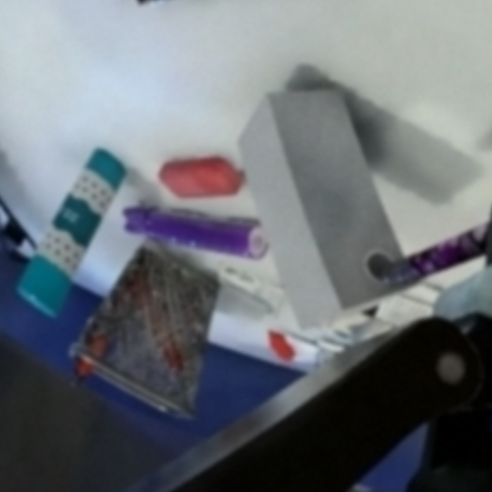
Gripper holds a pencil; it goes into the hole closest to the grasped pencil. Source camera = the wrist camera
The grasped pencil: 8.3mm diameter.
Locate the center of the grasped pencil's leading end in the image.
(392, 276)

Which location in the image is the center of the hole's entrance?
(380, 266)

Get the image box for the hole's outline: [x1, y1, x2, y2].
[367, 252, 393, 280]

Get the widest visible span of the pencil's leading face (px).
26 px

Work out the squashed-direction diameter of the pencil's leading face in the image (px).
22 px

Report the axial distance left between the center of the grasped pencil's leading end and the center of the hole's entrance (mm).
6.6 mm

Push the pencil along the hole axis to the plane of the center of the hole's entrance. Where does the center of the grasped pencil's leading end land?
(383, 280)

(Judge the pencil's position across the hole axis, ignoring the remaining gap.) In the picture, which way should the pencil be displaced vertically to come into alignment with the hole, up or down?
Up

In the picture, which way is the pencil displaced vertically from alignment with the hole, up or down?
Down

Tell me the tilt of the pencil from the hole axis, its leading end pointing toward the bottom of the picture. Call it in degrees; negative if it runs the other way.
-4

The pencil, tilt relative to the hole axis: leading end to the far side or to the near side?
far side

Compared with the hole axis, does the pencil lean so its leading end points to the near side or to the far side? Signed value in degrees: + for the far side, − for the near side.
+3
